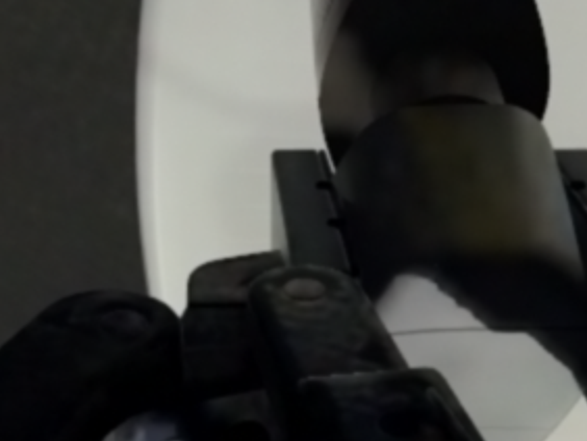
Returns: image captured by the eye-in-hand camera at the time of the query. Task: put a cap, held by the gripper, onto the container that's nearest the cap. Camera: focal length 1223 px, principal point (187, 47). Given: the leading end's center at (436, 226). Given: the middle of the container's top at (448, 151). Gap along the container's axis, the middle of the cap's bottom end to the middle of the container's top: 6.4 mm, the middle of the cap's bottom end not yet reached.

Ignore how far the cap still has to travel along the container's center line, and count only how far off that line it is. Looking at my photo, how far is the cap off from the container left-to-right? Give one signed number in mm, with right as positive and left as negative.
-3.7 mm
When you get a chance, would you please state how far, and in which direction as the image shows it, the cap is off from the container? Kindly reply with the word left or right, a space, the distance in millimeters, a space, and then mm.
left 3.7 mm
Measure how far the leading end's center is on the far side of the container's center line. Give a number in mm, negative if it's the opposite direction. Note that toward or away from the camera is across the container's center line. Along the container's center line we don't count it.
6.6
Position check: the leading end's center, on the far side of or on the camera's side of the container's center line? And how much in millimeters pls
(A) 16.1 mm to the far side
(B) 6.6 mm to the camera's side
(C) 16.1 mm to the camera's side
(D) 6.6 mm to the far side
D
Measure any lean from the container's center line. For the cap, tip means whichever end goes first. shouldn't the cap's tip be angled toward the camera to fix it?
no
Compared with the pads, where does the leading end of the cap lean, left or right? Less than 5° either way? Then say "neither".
neither
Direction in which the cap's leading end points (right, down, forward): [-0.01, -0.68, 0.73]
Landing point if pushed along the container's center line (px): (430, 194)
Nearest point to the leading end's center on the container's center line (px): (456, 181)
